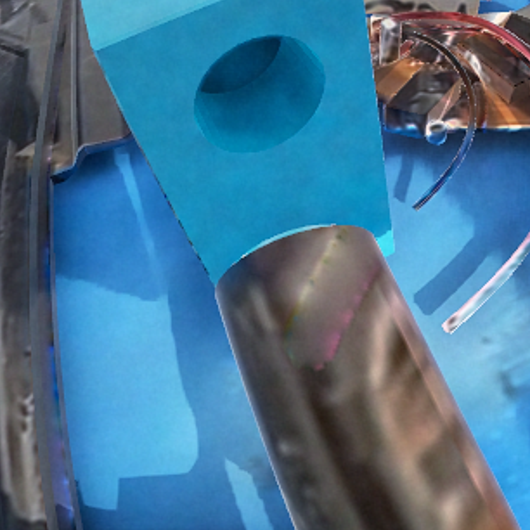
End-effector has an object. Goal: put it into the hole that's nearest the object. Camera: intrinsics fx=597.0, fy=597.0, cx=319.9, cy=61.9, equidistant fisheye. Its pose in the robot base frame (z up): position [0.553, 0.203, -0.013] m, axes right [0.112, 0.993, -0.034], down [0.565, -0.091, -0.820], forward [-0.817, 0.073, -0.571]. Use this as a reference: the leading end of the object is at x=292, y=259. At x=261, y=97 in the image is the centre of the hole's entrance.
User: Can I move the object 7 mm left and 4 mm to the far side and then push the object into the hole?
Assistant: No. That move goes the wrong way. Swing the object's back end 8° right and 9° to the near side, pivoting on its leading end. Move the object 7 mm right and 4 mm to the far side. Then slide it straight in.
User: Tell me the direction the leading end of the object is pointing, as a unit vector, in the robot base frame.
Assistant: [-0.95, -0.24, 0.19]
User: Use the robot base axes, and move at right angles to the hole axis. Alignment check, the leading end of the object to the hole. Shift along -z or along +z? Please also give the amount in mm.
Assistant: 2 mm -z
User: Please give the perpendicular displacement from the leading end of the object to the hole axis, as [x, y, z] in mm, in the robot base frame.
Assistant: [-2.5, 7.3, -1.9]
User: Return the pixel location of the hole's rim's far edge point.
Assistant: x=285, y=141
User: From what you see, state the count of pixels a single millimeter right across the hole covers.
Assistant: 7.1
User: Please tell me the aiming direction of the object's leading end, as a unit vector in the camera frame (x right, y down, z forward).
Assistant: [-0.35, -0.67, 0.65]
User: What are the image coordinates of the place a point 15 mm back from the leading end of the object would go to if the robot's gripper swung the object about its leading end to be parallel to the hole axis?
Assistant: x=361, y=378
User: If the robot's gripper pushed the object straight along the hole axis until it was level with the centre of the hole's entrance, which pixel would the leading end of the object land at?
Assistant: x=208, y=102
